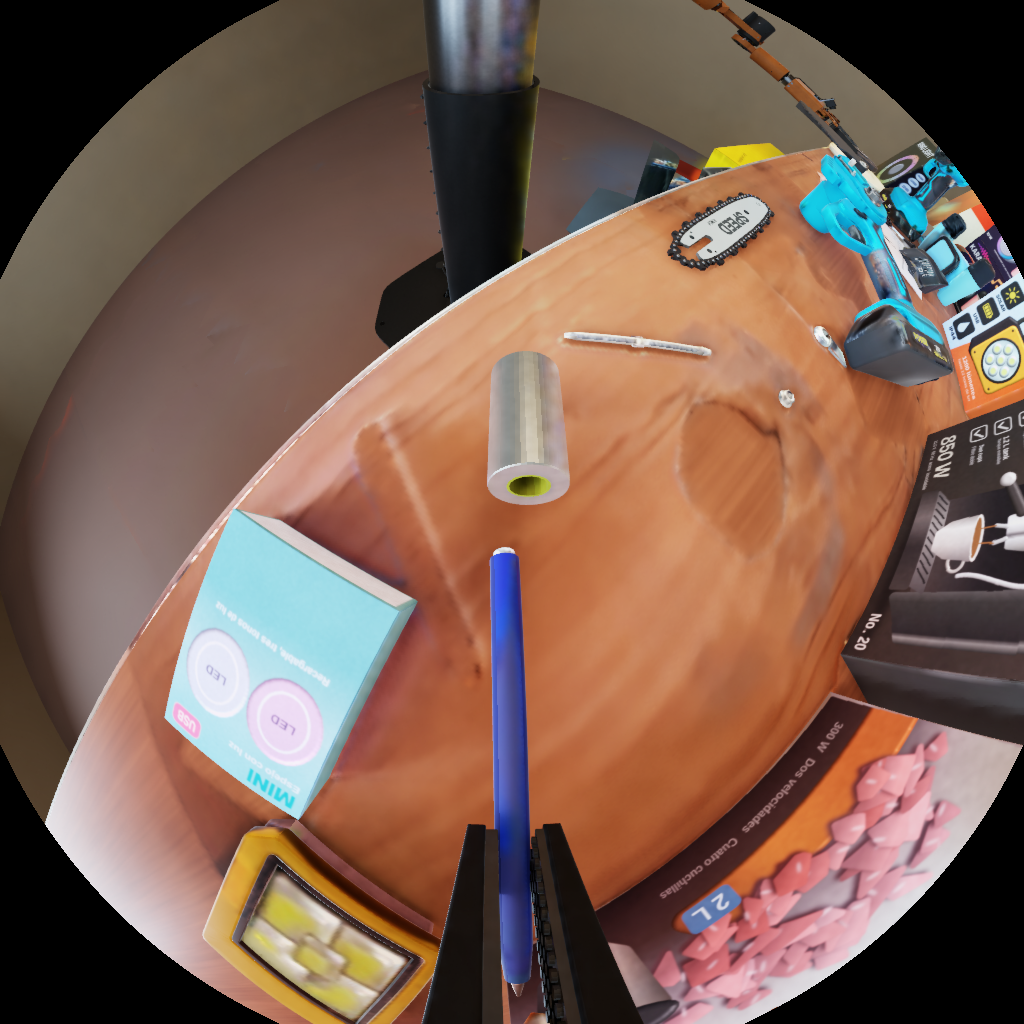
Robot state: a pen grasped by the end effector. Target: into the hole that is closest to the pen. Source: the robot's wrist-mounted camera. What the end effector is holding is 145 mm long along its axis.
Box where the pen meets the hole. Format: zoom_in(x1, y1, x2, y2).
zoom_in(390, 440, 620, 670)
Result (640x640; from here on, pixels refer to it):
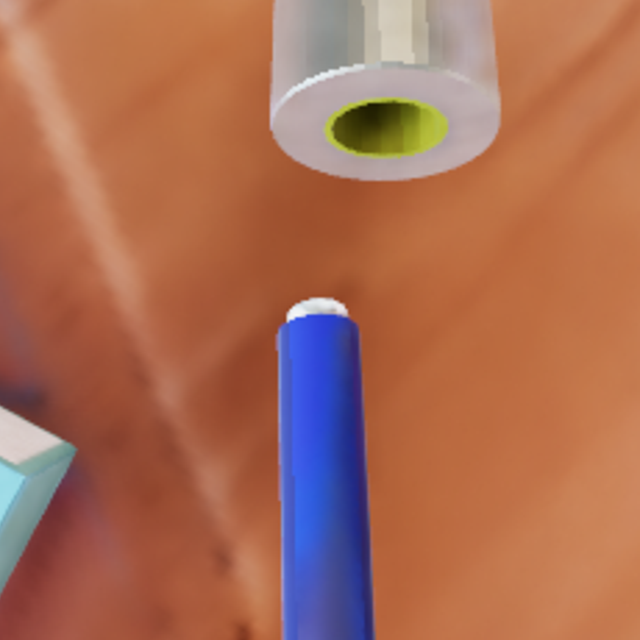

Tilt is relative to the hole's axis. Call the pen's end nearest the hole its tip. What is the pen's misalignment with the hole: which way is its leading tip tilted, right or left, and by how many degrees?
Left, 2 degrees

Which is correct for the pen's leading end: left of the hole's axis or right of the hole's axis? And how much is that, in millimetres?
8.2 mm left

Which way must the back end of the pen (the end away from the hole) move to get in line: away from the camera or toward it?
Away from the camera

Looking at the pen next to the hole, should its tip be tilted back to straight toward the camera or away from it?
Its tip should be tilted back toward the camera.

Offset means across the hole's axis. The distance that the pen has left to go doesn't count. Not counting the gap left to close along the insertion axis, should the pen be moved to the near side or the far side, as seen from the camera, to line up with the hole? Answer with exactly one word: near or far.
near

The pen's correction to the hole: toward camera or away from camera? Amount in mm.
Toward camera, 3.6 mm.
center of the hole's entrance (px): [386, 129]
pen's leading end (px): [318, 312]
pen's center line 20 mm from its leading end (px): [322, 477]
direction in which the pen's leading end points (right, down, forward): [-0.03, -0.84, 0.55]
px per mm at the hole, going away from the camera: 4.1
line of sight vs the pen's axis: 63°
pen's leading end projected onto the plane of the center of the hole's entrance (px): [319, 144]
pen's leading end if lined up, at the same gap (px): [390, 300]
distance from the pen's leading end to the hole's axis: 8.9 mm
